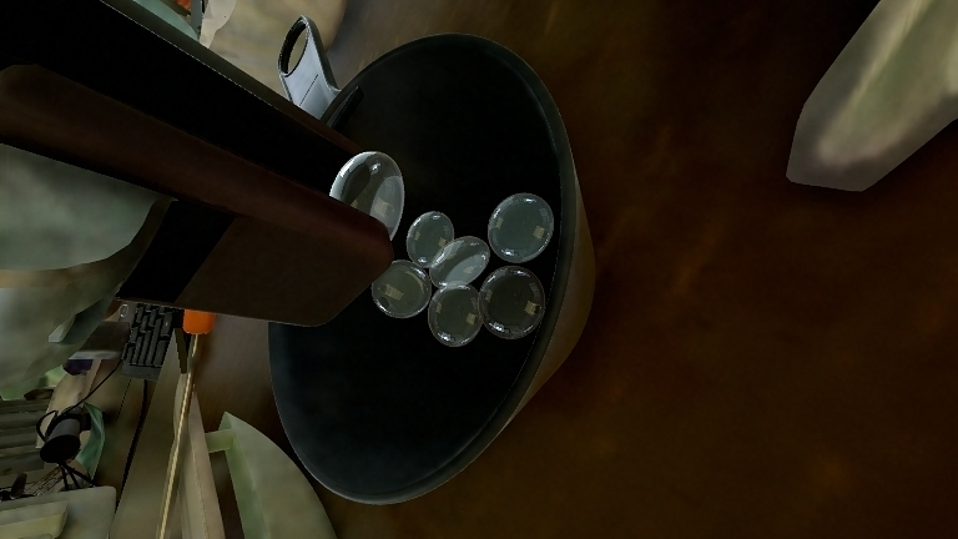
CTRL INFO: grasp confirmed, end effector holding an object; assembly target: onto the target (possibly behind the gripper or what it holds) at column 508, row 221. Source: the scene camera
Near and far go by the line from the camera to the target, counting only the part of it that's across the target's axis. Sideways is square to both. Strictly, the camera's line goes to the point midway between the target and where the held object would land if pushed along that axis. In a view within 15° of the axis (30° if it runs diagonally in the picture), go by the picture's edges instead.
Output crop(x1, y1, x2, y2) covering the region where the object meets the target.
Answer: crop(240, 70, 590, 420)
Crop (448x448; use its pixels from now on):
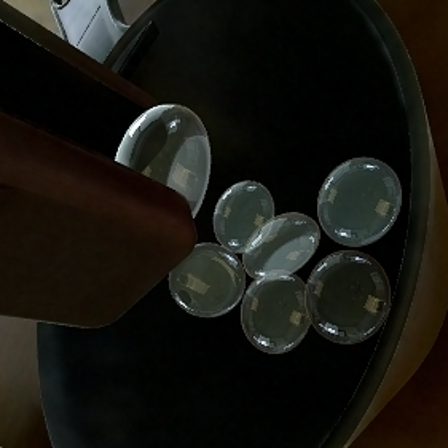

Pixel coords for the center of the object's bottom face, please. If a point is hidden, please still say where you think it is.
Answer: (185, 181)

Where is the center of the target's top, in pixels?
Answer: (343, 193)

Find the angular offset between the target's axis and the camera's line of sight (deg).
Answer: 38°

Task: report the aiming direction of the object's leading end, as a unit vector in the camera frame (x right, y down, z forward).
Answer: [0.73, 0.14, 0.67]

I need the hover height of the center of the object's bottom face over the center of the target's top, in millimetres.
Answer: 33 mm

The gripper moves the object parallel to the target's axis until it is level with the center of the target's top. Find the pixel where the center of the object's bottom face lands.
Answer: (316, 233)

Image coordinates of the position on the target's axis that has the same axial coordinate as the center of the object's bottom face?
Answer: (219, 120)

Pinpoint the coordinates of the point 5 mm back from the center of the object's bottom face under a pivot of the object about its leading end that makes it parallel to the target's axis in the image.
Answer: (154, 168)

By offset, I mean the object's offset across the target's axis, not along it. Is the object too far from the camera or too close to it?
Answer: Too far from the camera, by 2 mm.

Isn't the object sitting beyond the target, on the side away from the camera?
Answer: Yes

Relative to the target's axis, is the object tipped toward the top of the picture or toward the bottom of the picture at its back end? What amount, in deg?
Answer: down, 7°

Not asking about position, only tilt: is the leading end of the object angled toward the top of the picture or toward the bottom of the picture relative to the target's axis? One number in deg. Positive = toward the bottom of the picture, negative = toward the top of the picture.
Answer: -7

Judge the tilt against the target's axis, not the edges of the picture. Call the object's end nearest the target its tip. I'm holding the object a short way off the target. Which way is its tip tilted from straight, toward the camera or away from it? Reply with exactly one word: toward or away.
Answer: toward

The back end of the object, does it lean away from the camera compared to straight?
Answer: Yes
